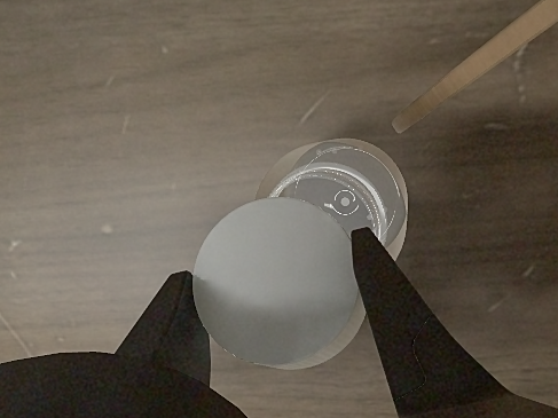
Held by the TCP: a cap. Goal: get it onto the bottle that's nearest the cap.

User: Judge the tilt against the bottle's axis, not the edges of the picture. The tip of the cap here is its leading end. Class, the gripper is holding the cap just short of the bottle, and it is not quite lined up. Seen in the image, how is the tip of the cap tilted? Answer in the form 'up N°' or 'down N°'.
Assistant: down 23°
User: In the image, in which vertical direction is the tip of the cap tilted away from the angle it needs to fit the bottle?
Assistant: Down
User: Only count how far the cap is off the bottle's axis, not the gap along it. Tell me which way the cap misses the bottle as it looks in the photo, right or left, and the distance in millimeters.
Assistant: Left, 4.1 millimeters
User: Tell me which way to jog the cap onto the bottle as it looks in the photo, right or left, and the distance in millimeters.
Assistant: Right, 4.1 millimeters
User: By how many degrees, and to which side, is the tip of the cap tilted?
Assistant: 3° to the right
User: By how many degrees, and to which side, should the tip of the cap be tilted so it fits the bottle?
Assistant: 3° to the left
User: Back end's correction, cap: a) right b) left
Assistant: a
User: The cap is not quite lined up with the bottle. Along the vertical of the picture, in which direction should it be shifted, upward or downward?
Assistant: Upward
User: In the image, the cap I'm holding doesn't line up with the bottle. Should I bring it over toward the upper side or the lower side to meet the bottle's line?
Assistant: upper
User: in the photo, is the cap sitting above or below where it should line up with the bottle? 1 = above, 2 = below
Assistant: 2
